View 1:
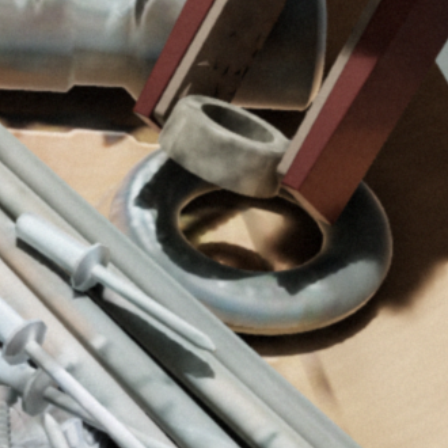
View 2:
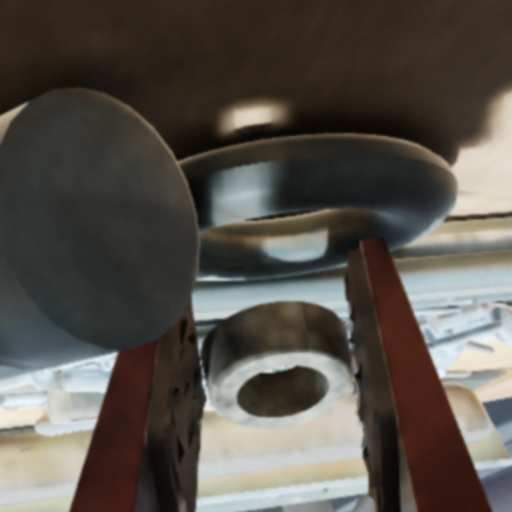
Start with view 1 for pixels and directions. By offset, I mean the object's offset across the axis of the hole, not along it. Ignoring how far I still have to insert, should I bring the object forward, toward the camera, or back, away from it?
I should bring it back.

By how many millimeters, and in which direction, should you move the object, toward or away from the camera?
6.0 mm away from the camera

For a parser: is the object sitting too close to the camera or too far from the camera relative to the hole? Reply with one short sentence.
It is too close to the camera.

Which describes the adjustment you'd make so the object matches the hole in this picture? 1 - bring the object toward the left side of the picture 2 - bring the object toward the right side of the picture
2

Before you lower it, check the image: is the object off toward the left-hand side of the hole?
Yes

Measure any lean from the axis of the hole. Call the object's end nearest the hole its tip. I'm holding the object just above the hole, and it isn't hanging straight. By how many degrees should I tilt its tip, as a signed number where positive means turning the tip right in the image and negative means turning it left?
15°

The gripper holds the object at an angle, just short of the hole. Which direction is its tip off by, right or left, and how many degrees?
Left, 15 degrees

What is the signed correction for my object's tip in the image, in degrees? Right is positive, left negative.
15°

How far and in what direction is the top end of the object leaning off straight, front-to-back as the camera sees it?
22° away from the camera

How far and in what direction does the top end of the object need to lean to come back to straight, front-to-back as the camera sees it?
22° toward the camera
